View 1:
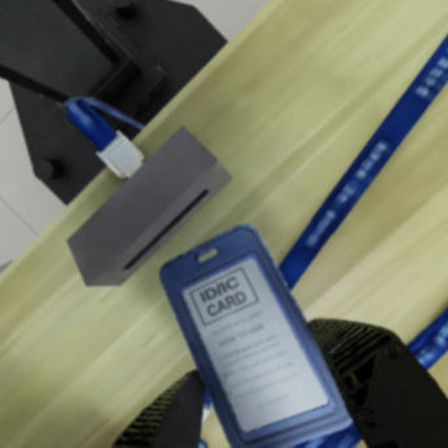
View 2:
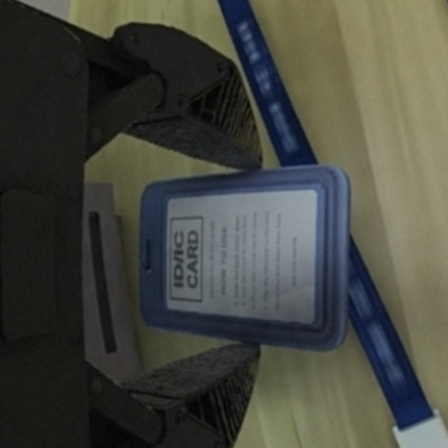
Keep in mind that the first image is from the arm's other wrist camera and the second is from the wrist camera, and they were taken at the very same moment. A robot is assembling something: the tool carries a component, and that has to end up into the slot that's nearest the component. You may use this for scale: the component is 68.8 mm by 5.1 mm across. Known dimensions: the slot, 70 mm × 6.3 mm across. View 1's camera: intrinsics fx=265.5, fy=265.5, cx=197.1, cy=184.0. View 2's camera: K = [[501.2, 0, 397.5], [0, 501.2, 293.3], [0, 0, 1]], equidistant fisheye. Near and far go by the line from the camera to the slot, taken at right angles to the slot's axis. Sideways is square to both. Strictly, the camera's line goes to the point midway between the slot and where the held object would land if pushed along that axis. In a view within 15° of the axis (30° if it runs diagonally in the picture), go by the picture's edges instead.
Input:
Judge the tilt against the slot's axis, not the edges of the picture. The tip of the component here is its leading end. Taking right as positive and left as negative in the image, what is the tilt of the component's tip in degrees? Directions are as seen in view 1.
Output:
11°
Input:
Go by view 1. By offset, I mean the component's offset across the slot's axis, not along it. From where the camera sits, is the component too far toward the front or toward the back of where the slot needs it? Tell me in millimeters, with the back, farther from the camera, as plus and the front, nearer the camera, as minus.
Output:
+14.3 mm
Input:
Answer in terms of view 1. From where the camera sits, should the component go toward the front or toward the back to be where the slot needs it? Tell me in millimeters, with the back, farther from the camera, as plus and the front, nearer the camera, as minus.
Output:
-14.3 mm
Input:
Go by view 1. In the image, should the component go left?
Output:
Yes
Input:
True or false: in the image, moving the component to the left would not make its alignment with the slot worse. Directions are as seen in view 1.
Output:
True
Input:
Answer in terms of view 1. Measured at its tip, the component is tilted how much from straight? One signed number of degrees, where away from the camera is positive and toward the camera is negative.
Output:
-17°
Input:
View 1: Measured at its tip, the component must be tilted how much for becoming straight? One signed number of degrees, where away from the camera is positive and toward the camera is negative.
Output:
+17°
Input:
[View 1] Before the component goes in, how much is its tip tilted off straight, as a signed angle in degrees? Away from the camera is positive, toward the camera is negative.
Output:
-17°
